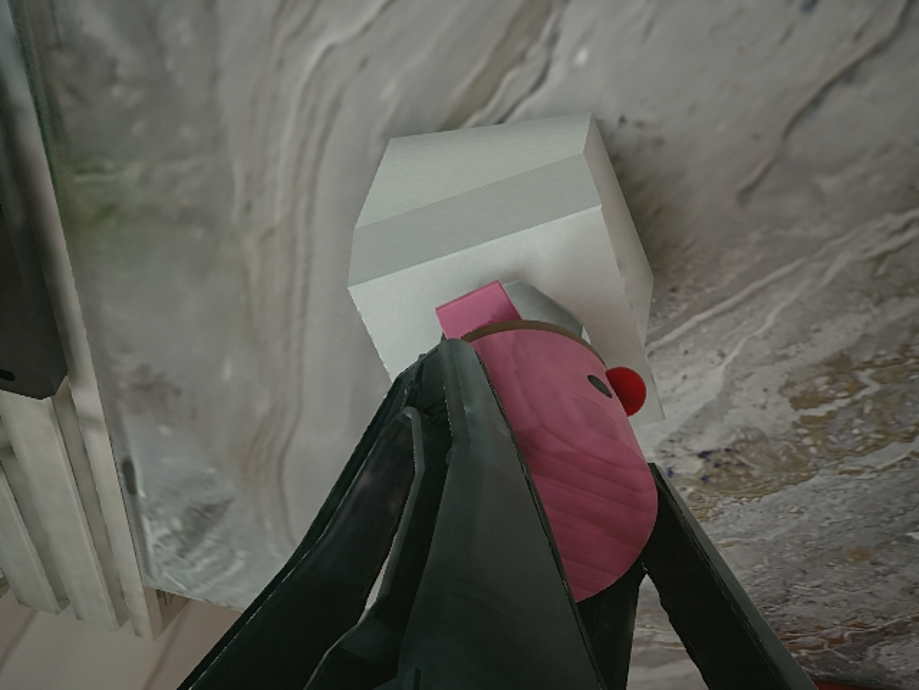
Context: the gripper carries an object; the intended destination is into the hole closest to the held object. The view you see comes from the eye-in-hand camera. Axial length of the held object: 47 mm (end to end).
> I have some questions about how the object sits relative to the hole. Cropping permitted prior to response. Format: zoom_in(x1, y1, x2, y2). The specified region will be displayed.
zoom_in(350, 110, 710, 470)
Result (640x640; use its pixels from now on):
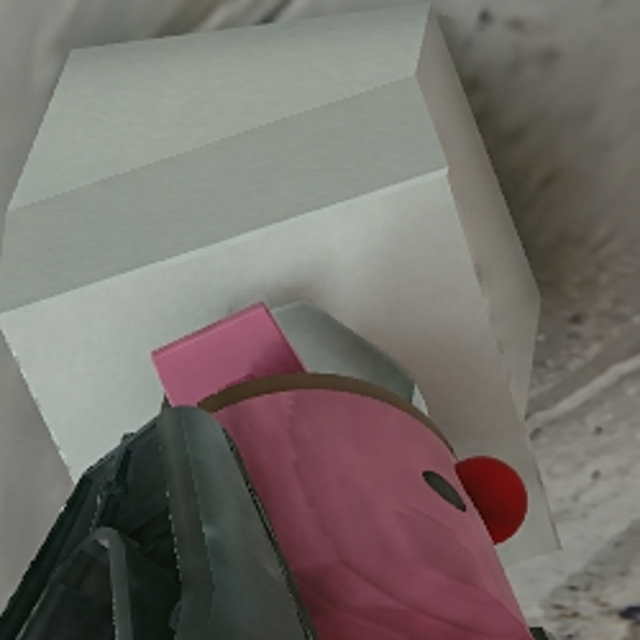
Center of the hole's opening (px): [291, 446]
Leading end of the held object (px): [266, 434]
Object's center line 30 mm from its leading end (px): [314, 618]
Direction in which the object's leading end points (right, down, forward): [-0.10, -0.52, 0.85]

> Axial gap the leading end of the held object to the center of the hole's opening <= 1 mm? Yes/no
No
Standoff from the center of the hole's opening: 7 mm
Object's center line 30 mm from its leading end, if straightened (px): [291, 626]
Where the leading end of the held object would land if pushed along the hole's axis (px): [261, 397]

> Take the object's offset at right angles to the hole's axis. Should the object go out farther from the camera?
Yes

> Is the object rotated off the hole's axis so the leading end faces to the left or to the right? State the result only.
Left

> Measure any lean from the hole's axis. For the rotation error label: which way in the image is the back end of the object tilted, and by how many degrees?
Right, 4°
